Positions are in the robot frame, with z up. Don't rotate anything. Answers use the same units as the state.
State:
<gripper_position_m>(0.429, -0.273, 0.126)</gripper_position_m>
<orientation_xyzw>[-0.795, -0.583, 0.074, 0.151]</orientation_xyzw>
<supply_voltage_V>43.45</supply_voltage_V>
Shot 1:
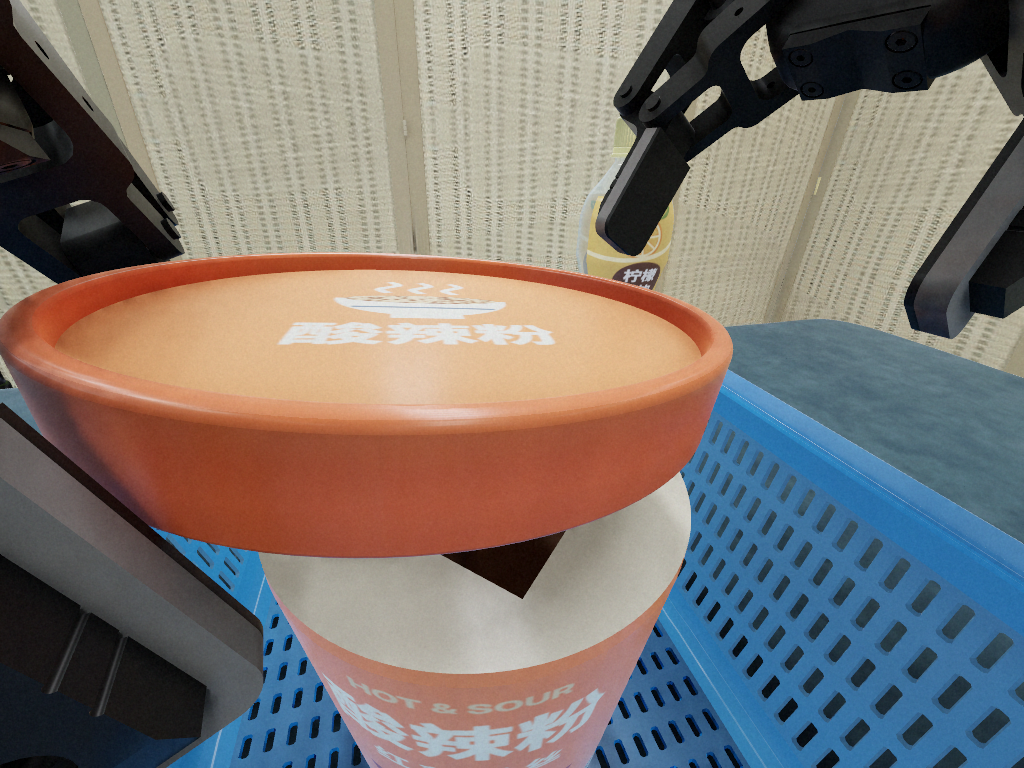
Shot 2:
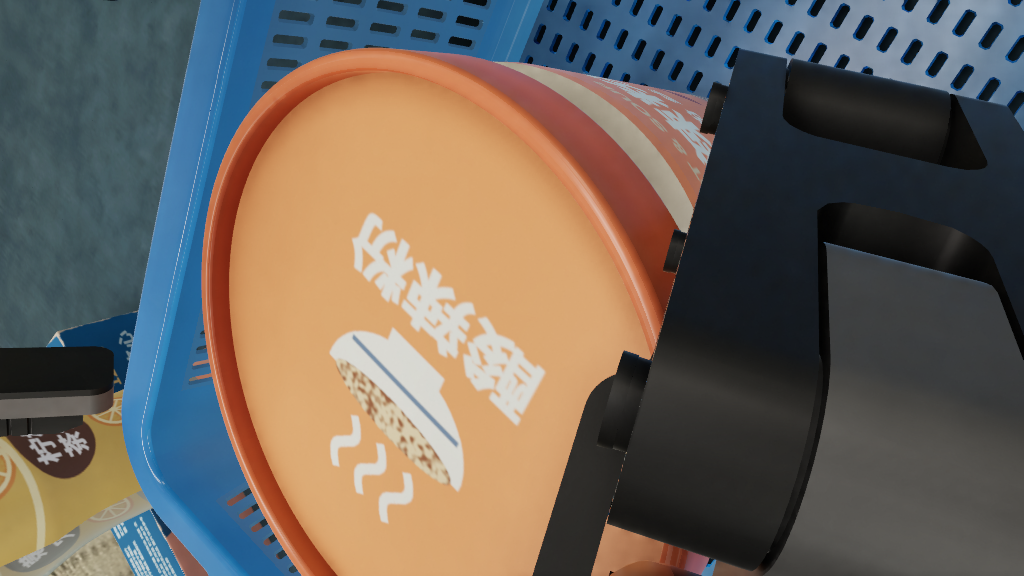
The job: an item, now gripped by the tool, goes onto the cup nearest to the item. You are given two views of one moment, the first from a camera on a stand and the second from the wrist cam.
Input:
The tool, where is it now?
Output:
(0.429, -0.273, 0.126)
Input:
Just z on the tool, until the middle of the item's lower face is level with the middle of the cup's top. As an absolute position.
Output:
(0.429, -0.273, 0.092)
